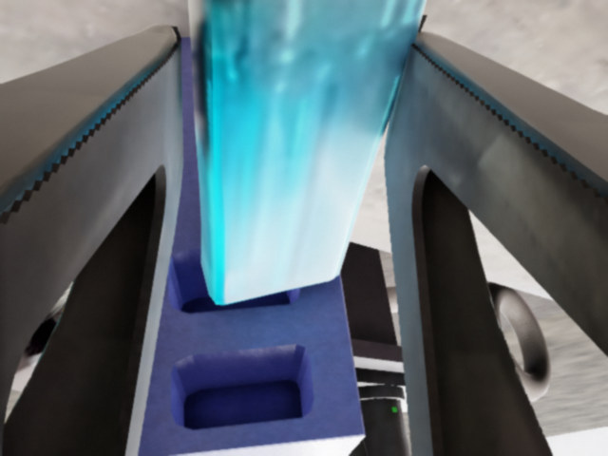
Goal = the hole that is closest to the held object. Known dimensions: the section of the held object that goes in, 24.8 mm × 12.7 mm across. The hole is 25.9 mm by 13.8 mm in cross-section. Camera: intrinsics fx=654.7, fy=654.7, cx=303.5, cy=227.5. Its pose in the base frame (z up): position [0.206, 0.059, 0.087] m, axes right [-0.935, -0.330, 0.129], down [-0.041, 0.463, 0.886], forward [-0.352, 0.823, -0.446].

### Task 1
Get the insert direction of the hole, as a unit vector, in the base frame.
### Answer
[-0.26, 0.97, 0.00]
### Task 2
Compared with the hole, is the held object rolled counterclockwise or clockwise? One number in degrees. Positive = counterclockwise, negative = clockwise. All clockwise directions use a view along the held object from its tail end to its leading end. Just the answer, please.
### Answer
10
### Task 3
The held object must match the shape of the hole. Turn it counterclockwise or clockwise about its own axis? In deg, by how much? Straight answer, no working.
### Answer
10° clockwise
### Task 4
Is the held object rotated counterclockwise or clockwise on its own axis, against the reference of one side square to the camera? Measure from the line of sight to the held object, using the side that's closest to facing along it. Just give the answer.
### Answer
Counterclockwise
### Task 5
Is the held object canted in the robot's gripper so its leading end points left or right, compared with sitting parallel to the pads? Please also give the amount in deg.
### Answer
1° right
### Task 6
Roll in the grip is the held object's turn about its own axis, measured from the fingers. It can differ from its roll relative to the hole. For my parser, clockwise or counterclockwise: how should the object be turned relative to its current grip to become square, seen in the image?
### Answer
clockwise
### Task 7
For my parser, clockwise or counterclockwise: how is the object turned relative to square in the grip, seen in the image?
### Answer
counterclockwise
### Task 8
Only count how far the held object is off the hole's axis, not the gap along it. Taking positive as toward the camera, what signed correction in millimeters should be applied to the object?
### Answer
-3 mm
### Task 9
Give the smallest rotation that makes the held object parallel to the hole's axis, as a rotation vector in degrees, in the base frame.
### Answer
[-6, -2, 1]
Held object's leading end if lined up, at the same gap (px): [233, 254]
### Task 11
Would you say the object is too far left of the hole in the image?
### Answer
No
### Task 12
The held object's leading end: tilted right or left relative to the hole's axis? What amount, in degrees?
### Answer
0°
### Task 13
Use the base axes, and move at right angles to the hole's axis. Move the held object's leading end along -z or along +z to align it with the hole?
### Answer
-z
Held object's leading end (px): [270, 270]
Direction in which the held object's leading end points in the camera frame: [-0.08, 0.55, 0.83]
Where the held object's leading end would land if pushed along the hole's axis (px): [269, 291]
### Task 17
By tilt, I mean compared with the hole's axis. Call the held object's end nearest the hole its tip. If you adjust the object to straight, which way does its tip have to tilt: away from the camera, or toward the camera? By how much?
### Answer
Away from the camera, 6 degrees
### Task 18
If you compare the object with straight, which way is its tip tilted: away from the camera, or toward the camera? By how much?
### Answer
Toward the camera, 6 degrees
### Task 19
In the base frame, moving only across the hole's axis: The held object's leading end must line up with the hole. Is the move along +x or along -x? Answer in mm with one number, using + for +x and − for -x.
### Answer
6
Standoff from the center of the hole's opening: 10 mm
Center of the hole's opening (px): [234, 276]
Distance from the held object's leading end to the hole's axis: 8 mm
